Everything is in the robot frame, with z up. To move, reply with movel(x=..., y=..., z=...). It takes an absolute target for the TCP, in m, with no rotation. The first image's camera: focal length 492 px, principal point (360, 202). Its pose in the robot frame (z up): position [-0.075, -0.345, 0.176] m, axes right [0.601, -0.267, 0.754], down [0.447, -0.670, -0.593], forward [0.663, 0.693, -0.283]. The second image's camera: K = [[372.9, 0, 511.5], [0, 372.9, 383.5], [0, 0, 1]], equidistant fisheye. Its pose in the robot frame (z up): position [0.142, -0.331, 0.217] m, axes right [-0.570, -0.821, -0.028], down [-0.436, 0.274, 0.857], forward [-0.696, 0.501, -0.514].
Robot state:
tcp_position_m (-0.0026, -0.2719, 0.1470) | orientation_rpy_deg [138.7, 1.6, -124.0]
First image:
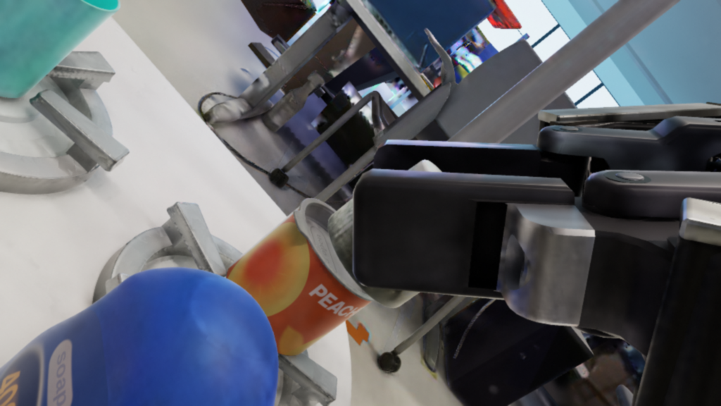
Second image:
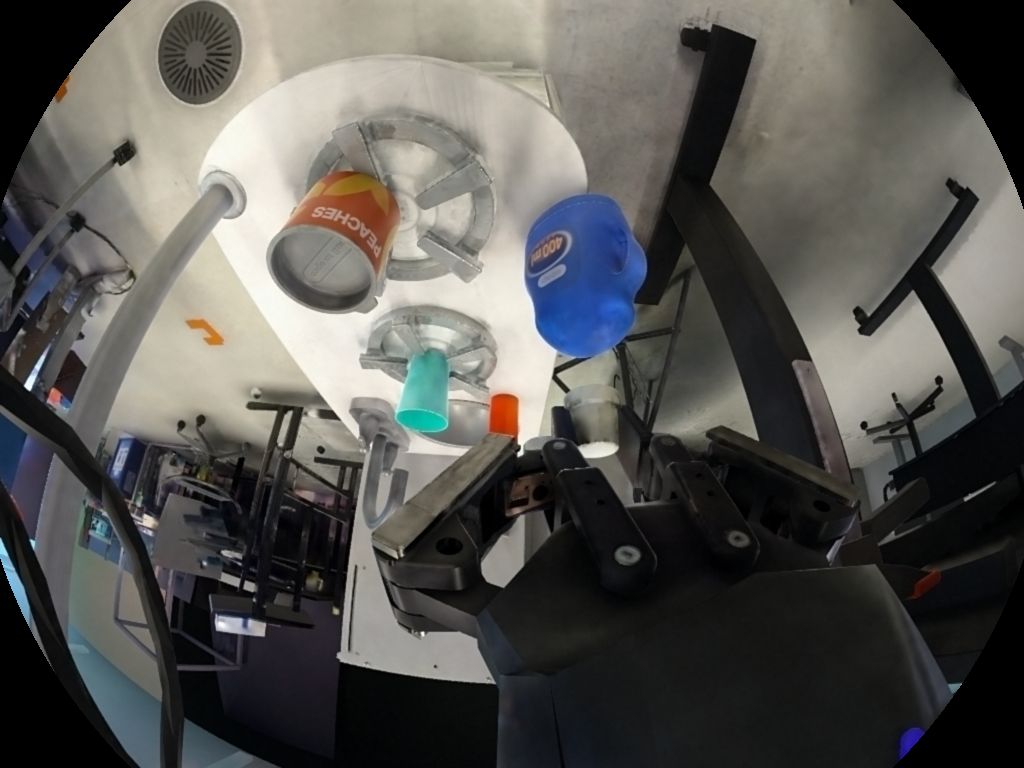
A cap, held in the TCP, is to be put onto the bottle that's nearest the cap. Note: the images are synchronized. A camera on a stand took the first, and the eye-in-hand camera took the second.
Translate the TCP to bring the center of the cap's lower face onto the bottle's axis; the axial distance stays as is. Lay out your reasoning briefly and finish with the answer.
Now at (-0.0026, -0.2719, 0.1470)
Move by (-0.0060, -0.0008, 0.0000)
x: -0.0026 - 0.0060 = -0.0086
y: -0.2719 - 0.0008 = -0.2727
z: 0.1470 + 0.0000 = 0.1470
Final answer: movel(x=-0.0086, y=-0.2727, z=0.1470)

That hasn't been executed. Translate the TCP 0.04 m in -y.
movel(x=-0.0026, y=-0.3119, z=0.1470)
